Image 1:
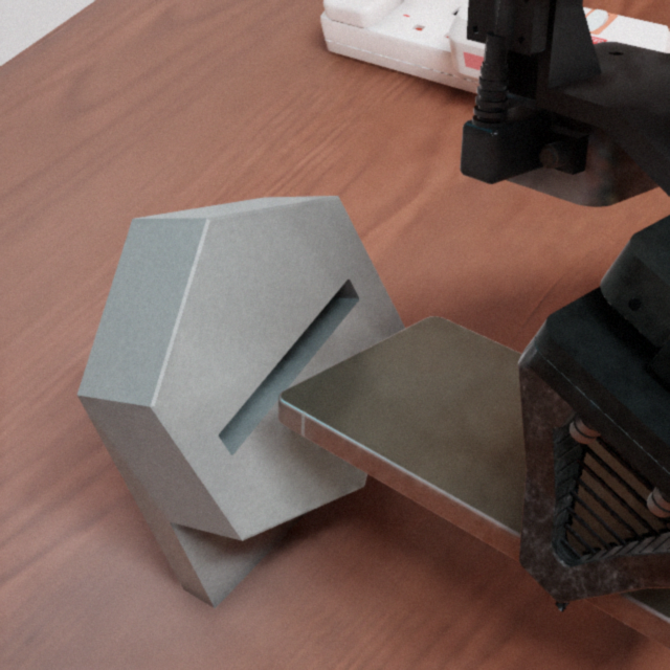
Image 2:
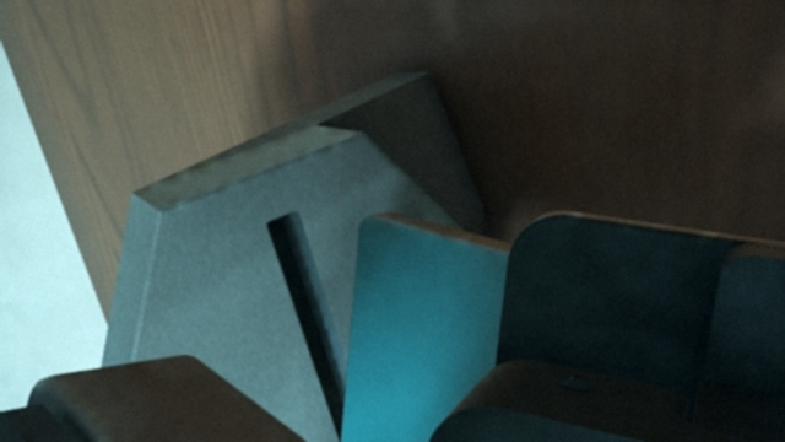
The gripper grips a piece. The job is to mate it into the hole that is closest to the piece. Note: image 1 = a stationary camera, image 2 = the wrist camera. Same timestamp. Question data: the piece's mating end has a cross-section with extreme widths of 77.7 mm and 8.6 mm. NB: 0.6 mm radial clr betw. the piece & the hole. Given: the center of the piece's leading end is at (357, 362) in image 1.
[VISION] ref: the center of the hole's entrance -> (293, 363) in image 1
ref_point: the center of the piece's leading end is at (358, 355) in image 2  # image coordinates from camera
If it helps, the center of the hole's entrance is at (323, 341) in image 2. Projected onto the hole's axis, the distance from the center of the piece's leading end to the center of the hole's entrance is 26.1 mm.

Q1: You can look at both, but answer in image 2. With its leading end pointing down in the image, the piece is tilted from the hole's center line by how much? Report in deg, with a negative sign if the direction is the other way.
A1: -4
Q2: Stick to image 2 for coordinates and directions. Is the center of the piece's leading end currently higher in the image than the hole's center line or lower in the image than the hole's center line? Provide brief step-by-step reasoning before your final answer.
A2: Leading end at (358, 355), hole at (323, 341)
Gap along the axis ≈ 26.1 mm
Pushed straight in, it lands at (321, 329)
Its miss has a component of 12.7 px up in the image
Scale that way ≈ 3.34 px/mm
Offset = 12.7 / 3.34 = 3.8 mm
So: higher
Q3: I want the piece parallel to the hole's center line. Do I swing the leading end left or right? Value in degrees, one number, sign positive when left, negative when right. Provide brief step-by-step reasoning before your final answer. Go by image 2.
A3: Leading end at (358, 355)
30 mm back along its center line: (442, 393)
If it were straight, that would be at (411, 392)
The difference has a component of 34.6 px right
At about 3.81 px/mm, that's 34.6 / 3.81 = 9.1 mm
Its back end leans asin(9.1 / 30) = 18° that way, so its leading end points left
So: -18
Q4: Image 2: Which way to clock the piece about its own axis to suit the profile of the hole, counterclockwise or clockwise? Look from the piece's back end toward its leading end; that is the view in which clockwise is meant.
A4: counterclockwise
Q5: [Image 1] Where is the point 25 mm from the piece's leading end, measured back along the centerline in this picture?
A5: (416, 392)
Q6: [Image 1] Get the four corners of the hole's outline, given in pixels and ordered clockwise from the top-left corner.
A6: (348, 277), (360, 299), (232, 456), (217, 435)
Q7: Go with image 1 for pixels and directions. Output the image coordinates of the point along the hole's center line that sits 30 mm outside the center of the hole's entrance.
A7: (359, 370)
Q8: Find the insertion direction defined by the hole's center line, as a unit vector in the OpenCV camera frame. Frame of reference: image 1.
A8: [-0.74, -0.06, 0.67]
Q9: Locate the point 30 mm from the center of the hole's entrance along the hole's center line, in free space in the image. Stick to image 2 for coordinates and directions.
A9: (367, 373)
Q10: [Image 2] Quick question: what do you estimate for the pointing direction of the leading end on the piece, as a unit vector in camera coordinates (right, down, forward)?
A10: [-0.69, -0.19, 0.69]
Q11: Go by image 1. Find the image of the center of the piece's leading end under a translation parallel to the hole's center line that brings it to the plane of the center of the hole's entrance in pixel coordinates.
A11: (299, 356)
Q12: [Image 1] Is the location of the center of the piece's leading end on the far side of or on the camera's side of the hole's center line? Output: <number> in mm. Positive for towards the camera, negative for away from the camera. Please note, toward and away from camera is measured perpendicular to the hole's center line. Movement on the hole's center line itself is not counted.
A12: -3.0
